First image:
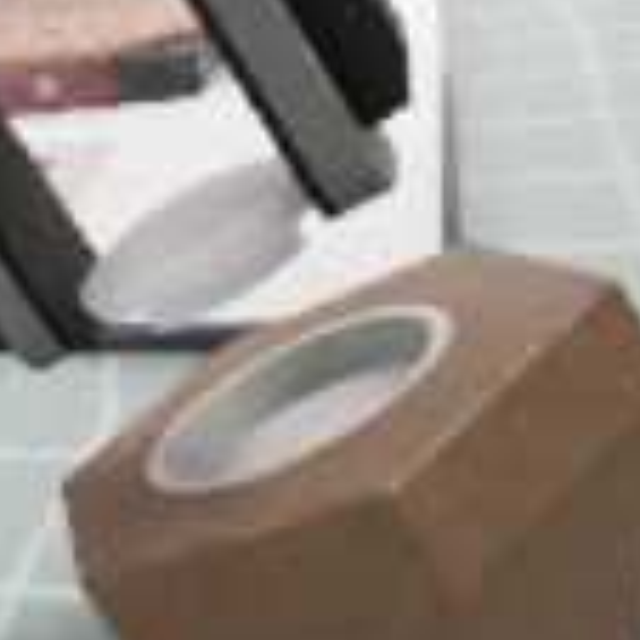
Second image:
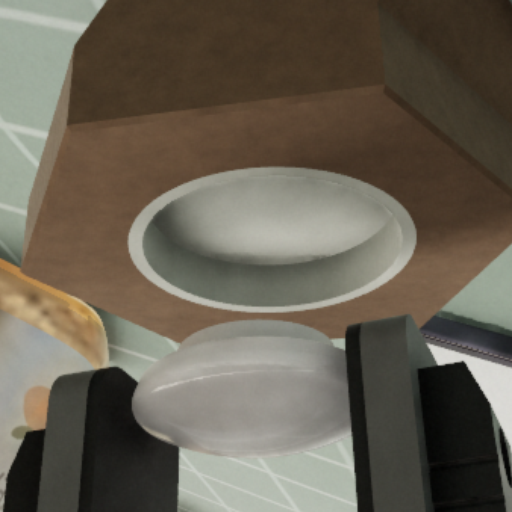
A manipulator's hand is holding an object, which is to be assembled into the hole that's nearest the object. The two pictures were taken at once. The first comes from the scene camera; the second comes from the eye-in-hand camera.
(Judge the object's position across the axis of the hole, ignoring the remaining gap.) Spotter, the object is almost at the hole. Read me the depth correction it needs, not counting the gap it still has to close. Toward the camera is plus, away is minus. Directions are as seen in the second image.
-2 mm

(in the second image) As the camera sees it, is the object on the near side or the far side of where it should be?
the near side

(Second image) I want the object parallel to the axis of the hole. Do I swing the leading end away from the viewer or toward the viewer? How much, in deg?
Away, 1°

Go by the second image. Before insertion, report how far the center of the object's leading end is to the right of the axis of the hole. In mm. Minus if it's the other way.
-2

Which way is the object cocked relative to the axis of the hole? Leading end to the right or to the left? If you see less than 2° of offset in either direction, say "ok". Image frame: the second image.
ok

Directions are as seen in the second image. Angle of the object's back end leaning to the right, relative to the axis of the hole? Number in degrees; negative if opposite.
0

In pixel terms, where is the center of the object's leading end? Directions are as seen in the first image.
(227, 283)

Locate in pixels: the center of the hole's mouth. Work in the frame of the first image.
(289, 395)

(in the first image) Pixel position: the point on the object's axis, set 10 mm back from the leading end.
(179, 209)

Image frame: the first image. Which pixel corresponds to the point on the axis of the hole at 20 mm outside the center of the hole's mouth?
(198, 253)

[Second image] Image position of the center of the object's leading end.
(256, 353)

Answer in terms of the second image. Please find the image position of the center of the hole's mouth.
(272, 248)

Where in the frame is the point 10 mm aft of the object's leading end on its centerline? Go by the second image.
(258, 431)

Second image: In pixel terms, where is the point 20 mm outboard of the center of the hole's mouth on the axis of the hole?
(276, 390)

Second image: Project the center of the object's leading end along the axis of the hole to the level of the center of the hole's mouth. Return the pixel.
(254, 242)

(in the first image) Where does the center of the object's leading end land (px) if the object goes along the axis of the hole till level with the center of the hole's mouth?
(300, 398)
